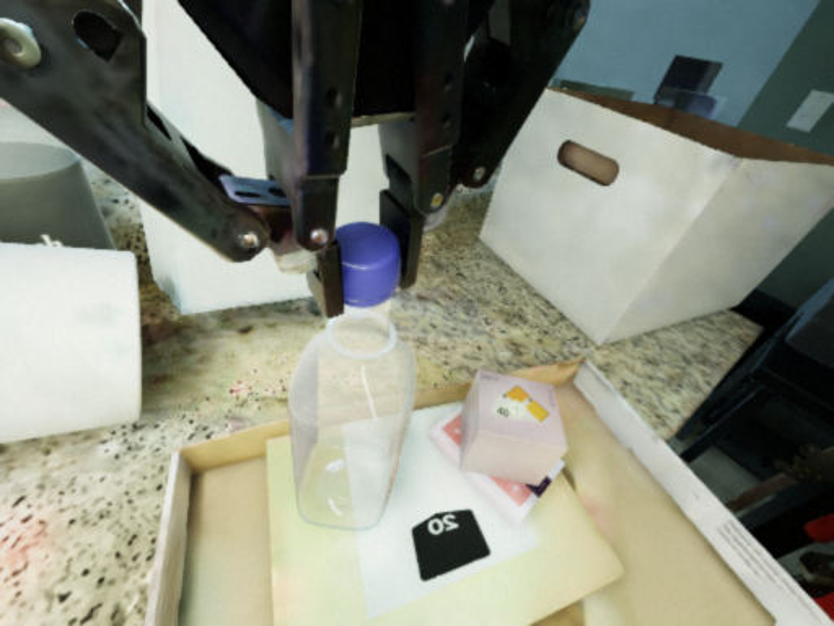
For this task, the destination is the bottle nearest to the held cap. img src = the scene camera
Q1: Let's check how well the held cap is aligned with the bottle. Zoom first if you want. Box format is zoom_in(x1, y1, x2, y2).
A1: zoom_in(280, 210, 450, 380)
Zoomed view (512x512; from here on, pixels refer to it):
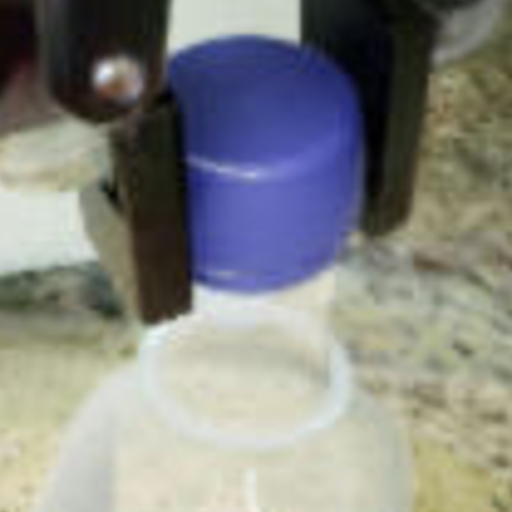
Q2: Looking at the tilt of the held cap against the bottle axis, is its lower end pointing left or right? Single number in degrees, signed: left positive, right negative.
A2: -6
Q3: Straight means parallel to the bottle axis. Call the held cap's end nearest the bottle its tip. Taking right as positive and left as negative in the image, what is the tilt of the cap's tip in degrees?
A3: 6°
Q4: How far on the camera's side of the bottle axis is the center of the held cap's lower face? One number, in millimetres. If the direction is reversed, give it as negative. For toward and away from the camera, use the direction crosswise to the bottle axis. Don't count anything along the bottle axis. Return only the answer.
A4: -1.2
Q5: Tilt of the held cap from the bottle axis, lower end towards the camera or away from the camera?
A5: Away
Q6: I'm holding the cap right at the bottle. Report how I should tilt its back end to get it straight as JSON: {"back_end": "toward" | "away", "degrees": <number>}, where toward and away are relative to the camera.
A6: {"back_end": "away", "degrees": 10}
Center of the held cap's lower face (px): [252, 220]
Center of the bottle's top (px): [256, 274]
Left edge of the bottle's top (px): [174, 266]
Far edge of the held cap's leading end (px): [257, 151]
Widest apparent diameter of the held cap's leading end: 211 px
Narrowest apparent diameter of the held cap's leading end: 146 px
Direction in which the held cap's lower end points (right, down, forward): [-0.08, 0.65, 0.75]
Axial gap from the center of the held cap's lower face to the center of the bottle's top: 8.4 mm
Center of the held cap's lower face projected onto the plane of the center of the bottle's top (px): [247, 268]
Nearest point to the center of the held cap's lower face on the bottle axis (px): [260, 226]
